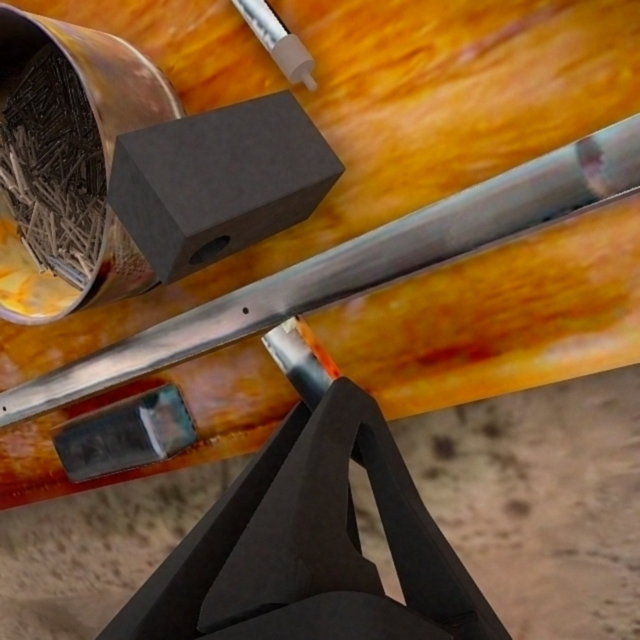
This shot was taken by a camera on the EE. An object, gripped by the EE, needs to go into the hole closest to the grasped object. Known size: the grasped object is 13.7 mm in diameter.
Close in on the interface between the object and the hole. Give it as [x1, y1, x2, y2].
[120, 210, 400, 490]
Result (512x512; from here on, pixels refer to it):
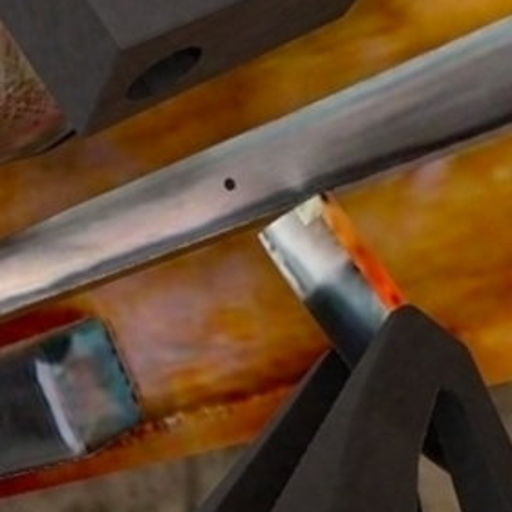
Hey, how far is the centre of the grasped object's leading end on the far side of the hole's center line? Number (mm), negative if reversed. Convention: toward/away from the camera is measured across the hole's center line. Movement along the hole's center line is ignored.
-0.6
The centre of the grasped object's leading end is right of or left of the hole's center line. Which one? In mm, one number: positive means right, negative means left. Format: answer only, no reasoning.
4.1
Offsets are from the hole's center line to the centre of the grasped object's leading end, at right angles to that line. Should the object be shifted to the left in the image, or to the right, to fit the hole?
It should be shifted to the left.
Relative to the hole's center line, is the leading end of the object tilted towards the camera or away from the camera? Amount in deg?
1° away
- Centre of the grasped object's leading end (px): [292, 212]
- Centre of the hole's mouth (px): [164, 73]
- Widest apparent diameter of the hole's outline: 89 px
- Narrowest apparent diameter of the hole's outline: 26 px
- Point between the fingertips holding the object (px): [394, 349]
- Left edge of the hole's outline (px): [126, 99]
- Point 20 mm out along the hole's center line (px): [234, 175]
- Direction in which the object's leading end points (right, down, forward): [-0.57, -0.82, 0.08]
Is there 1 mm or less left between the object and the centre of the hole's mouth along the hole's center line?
No
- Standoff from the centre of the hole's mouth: 30.1 mm
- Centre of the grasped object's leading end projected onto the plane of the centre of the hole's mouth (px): [185, 58]
